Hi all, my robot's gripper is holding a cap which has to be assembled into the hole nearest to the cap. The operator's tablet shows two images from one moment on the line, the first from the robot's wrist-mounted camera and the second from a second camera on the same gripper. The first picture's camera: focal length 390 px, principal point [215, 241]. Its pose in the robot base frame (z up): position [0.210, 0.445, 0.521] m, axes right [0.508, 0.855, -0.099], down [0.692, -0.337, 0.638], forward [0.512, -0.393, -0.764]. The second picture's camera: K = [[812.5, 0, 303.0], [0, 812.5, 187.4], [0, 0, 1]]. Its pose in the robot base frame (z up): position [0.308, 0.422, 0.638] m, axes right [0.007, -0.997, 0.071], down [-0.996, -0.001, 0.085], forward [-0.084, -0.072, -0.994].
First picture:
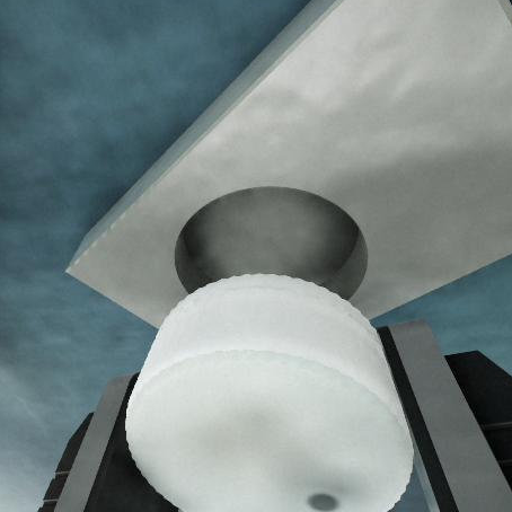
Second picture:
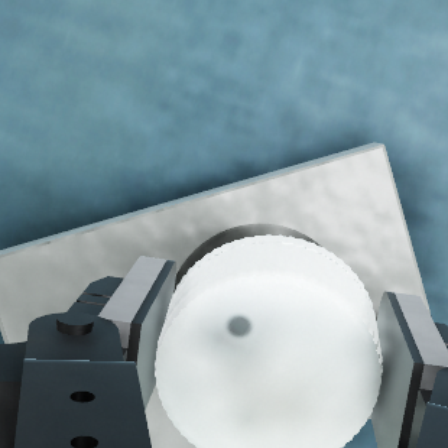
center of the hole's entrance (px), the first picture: [268, 267]
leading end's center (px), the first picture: [266, 370]
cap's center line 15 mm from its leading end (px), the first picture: [261, 444]
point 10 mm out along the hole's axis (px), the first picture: [268, 302]
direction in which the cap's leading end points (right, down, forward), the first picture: [0.16, -0.44, 0.88]
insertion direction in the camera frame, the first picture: [0.10, -0.64, 0.76]
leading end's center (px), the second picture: [271, 330]
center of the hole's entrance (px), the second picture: [260, 315]
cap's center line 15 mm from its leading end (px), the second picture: [268, 370]
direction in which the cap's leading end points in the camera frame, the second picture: [-0.01, -0.32, 0.95]
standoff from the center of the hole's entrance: 23 mm
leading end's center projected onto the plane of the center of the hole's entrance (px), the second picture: [268, 303]
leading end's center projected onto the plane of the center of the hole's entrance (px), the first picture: [266, 278]
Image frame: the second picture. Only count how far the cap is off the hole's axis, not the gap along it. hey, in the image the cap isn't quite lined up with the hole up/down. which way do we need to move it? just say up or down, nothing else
down
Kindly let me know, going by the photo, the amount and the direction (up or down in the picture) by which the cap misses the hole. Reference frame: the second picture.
Up, 3 mm
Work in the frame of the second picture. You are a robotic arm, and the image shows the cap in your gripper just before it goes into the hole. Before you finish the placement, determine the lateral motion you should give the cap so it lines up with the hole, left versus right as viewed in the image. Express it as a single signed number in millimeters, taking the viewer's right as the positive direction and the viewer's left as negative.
-2 mm
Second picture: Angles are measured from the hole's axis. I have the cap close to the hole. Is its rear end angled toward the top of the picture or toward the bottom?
Bottom
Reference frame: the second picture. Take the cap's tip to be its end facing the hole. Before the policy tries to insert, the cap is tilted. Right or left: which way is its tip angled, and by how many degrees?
Right, 4 degrees
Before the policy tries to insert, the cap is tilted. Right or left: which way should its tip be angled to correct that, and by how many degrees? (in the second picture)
Left, 4 degrees
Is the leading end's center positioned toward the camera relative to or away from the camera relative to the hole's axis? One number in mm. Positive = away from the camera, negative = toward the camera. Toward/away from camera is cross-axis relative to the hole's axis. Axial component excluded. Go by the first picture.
3
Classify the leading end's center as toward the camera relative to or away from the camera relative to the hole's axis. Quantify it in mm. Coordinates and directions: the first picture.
away, 3 mm
